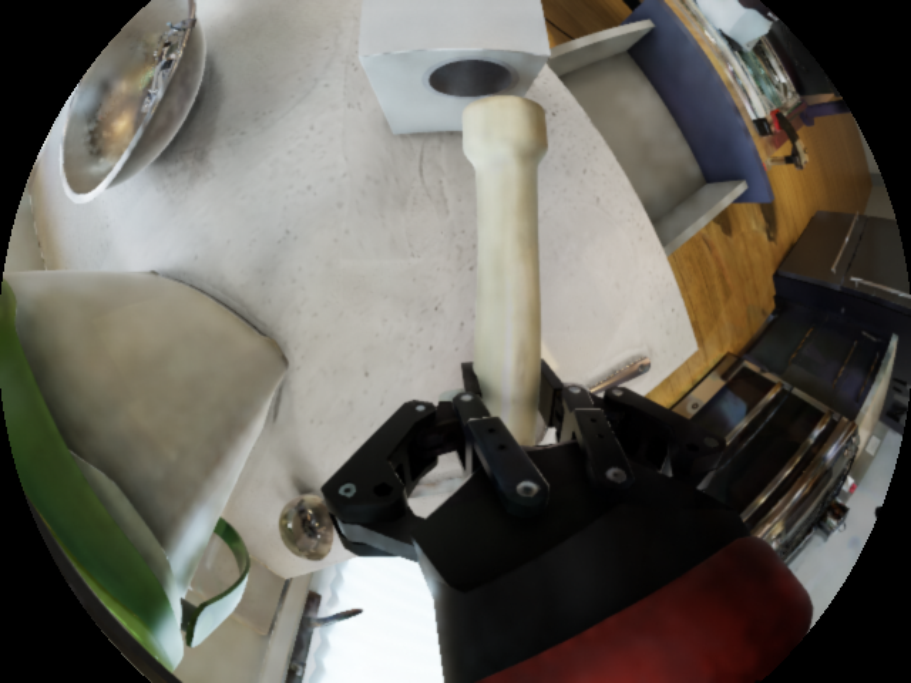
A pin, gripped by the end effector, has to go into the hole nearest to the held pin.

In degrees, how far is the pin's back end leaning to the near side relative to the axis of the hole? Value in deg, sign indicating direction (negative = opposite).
0

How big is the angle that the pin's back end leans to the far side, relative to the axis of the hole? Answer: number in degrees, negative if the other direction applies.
0

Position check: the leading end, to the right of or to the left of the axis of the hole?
Right

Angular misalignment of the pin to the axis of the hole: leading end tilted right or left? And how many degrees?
Right, 1°

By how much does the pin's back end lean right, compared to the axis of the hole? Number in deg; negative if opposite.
-1
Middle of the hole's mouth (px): (470, 80)
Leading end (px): (503, 110)
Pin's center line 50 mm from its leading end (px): (508, 209)
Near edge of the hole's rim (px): (467, 59)
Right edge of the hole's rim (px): (512, 79)
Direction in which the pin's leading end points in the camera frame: [-0.03, -0.95, -0.30]
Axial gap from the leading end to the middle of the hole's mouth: 17.6 mm
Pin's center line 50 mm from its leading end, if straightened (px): (509, 209)
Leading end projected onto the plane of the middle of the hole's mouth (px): (501, 80)
